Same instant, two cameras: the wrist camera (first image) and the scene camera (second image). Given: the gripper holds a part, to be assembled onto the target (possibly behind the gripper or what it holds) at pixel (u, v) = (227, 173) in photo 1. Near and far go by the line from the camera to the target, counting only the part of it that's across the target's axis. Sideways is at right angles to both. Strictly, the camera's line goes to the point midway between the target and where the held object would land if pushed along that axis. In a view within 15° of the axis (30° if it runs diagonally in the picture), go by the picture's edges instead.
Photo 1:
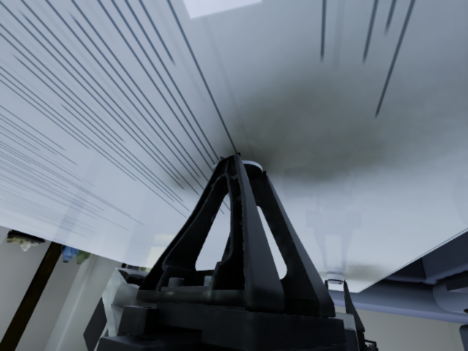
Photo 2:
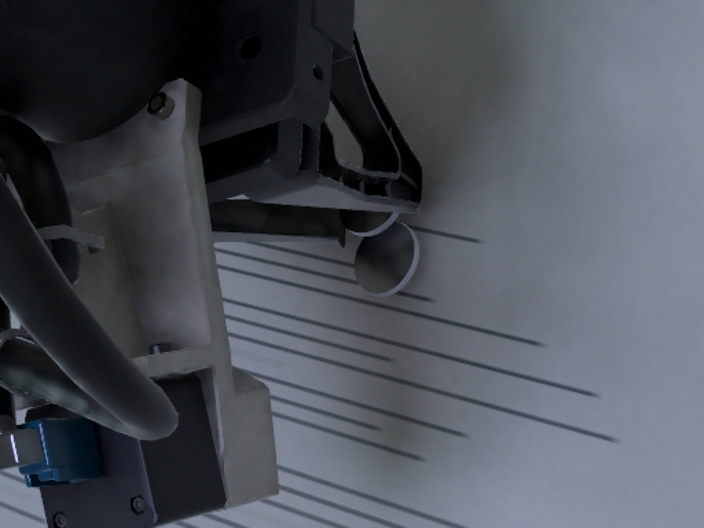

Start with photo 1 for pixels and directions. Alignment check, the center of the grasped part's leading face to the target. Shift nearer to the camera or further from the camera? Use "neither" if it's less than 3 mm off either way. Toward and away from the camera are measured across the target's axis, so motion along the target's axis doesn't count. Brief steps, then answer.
Photo 1: leading end at [245, 168], target at [227, 173]
Photo 2: leading end at [376, 203], target at [383, 257]
Let g be the gap along the axis, d the offset away from photo 1's camera, and s the offset to the right in photo 1
s ≈ 10.0 mm
In photo 1 it looks -5.0 mm out along the axis: 0.88 g + 0.48 d - 0.02 s = -5.0
In photo 2 it looks 7.8 mm out along the axis: 0.68 g - 0.73 d - 0.12 s = 7.8
Solving: g = 0.8 mm, d = -11.5 mm
=> Further
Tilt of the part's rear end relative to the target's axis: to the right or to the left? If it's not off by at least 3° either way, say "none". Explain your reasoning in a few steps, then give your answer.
Leading end at [245, 168]
10 mm back along its center line: [244, 183]
If it were straight, that would be at [243, 183]
The difference has a component of 1.8 px to the right
At about 1.78 px/mm, that's 1.8 / 1.78 = 1.0 mm
Its rear end leans asin(1.0 / 10) = 6° that way, so its leading end points to the left
=> Right
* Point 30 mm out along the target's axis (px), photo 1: [219, 219]
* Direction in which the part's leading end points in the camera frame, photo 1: [0.03, -0.87, 0.49]
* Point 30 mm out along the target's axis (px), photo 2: [309, 220]
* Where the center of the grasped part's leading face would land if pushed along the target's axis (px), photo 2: [378, 204]
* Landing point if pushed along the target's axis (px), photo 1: [245, 166]
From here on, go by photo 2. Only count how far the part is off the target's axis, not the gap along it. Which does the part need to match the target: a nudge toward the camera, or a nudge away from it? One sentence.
It needs a nudge toward the camera.
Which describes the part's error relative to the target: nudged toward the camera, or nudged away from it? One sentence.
It's nudged away from the camera.
